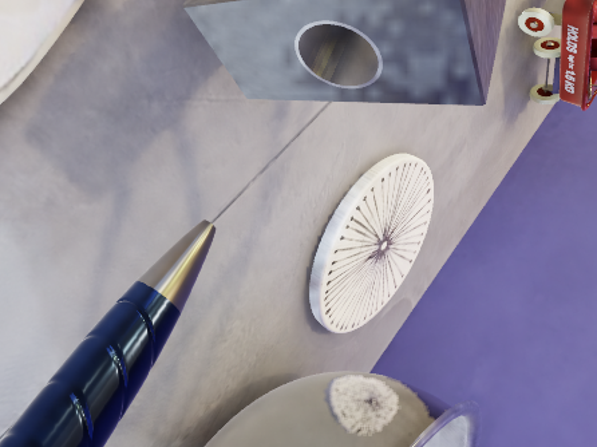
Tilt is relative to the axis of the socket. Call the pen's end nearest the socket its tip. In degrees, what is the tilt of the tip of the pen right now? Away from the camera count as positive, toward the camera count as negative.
+6°
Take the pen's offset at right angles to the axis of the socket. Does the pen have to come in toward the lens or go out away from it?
in
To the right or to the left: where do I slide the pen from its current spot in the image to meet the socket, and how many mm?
To the right, 7.7 mm
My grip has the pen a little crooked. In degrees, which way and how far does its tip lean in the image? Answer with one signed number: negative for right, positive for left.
-8°
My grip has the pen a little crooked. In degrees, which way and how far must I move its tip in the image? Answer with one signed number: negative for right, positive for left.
8°
